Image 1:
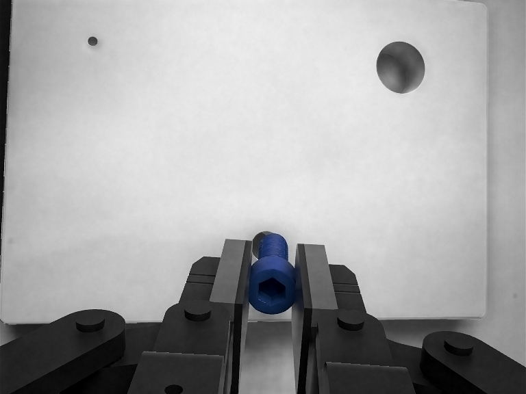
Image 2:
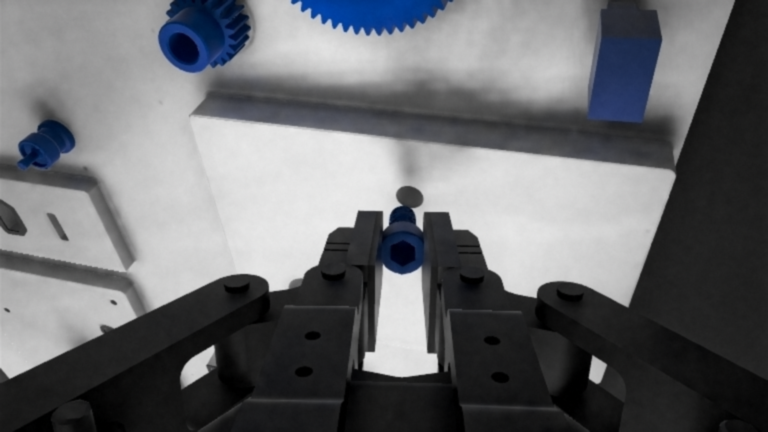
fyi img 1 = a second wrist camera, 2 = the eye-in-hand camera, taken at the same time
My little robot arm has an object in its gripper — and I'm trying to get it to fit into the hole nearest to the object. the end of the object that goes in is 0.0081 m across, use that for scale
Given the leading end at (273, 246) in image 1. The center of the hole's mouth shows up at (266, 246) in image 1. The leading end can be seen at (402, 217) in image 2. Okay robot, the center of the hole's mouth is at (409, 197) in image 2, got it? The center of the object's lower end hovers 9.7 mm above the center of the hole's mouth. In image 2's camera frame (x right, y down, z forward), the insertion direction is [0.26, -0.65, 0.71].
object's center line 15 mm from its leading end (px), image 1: (272, 269)
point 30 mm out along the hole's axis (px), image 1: (292, 250)
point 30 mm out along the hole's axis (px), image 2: (385, 262)
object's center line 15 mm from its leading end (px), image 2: (402, 235)
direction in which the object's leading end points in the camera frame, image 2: [0.03, -0.34, 0.94]
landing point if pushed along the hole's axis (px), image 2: (409, 198)
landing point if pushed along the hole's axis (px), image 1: (266, 245)
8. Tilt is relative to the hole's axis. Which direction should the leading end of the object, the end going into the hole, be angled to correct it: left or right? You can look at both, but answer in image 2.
right
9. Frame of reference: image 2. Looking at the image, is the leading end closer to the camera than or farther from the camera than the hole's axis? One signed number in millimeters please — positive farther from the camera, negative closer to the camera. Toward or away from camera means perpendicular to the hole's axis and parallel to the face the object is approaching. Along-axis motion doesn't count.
0.3
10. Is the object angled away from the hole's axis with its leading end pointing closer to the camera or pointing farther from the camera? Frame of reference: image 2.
farther
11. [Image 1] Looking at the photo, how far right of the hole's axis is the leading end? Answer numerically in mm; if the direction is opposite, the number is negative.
0.0
